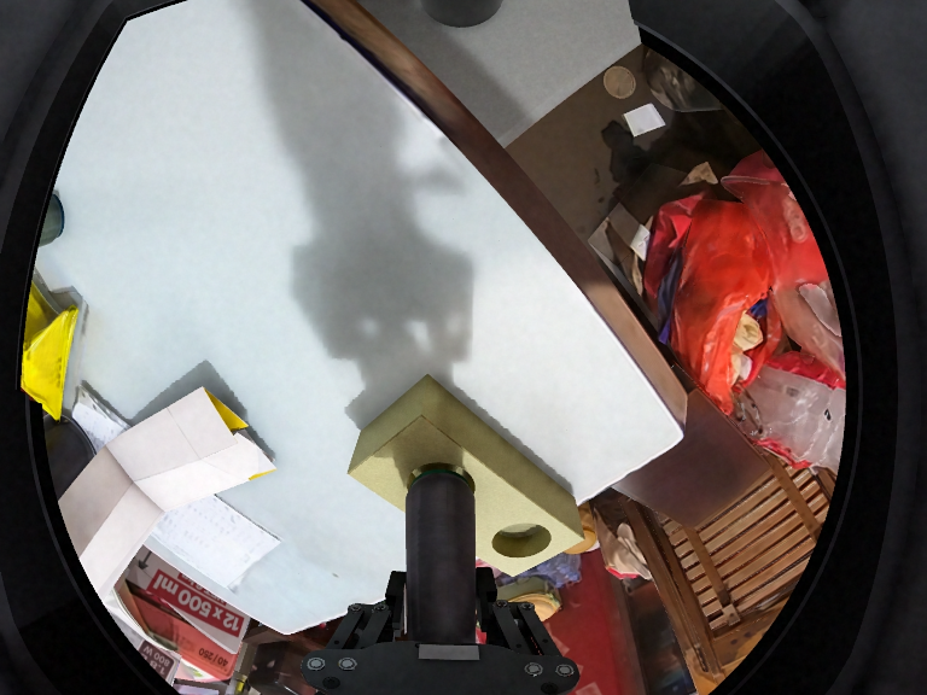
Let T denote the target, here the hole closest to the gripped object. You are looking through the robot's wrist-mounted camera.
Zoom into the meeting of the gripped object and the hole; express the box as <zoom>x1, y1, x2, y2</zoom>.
<zoom>310, 375, 630, 695</zoom>
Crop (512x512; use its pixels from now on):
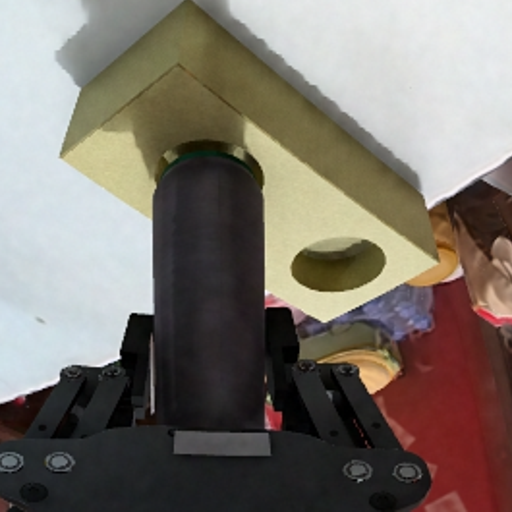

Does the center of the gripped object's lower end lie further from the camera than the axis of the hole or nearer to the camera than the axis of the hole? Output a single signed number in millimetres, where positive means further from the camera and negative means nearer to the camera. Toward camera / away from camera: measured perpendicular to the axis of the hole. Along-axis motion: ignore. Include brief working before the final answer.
Leading end at [208, 186], hole at [209, 179]
Gap along the axis ≈ 2.9 mm
Pushed straight in, it lands at [208, 180]
Its miss has a component of 1.3 px further from the camera
Scale that way ≈ 1.89 px/mm
Offset = 1.3 / 1.89 = 0.7 mm
So: 0.7

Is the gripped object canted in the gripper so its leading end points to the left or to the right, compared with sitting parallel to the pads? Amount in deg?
left, 1 degree

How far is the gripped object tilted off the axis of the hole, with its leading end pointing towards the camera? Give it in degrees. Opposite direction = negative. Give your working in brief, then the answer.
If it were straight, the gripped object would be seen about 47° from end-on
It's seen about 43° from end-on
Its back end leans 47 - 43 = 4° nearer to the camera, so its leading end points further from the camera
So: -4

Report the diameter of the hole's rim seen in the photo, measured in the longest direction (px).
110 px

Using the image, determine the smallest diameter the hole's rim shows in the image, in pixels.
75 px

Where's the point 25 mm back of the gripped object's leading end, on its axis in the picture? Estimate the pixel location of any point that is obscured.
[208, 237]

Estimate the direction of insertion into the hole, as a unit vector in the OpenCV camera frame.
[0.01, -0.46, 0.89]

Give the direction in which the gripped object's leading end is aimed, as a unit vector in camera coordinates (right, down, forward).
[-0.05, -0.40, 0.91]
